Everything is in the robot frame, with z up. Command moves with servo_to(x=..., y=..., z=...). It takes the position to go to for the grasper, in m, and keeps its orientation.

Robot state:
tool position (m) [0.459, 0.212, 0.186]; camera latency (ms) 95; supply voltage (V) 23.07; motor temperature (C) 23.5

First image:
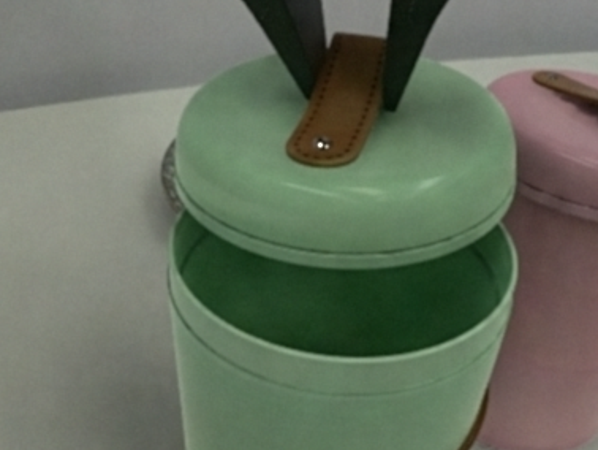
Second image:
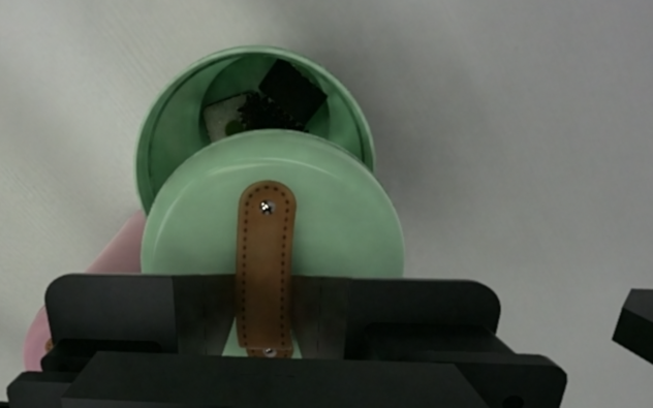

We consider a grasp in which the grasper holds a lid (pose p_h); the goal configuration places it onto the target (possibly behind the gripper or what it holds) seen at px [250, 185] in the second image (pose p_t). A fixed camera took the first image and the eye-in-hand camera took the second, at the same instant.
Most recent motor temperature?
23.5 C
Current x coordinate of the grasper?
0.459
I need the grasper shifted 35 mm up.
servo_to(x=0.459, y=0.212, z=0.221)
